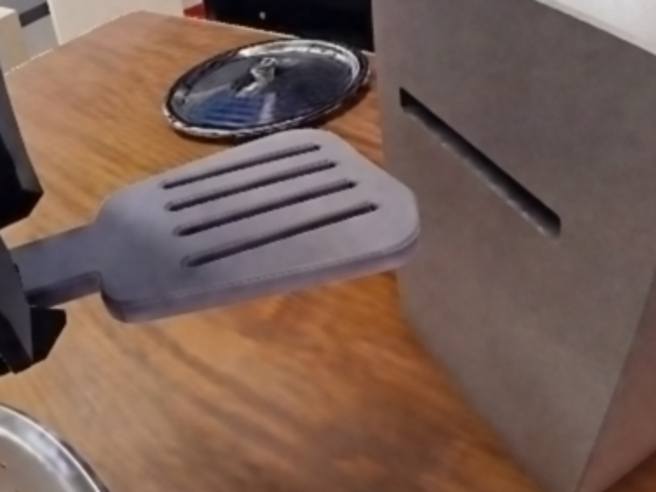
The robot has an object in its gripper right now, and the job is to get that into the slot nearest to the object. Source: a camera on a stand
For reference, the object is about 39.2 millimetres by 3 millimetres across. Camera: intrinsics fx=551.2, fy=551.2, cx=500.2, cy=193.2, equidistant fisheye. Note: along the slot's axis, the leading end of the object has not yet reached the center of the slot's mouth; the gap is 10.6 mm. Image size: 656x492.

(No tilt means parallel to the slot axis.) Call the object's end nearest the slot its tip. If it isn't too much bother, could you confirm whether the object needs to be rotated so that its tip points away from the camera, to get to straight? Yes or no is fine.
No
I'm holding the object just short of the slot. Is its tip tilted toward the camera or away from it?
Away from the camera.
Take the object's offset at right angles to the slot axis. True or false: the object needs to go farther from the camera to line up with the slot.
False
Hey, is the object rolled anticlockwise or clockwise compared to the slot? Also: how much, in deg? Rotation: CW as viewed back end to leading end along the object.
6 deg anticlockwise
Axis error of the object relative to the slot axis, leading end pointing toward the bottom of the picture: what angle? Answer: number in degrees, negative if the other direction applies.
4
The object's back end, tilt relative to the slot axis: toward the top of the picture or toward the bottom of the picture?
Up
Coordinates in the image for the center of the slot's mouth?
(465, 152)
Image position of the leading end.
(381, 171)
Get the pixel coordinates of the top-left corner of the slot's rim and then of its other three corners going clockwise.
(399, 84), (562, 218), (557, 247), (400, 108)
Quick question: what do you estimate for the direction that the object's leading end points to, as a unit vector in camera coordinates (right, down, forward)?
[0.79, -0.26, 0.55]
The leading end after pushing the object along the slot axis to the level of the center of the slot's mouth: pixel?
(445, 149)
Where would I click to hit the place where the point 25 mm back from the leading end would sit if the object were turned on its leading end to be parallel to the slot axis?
(214, 232)
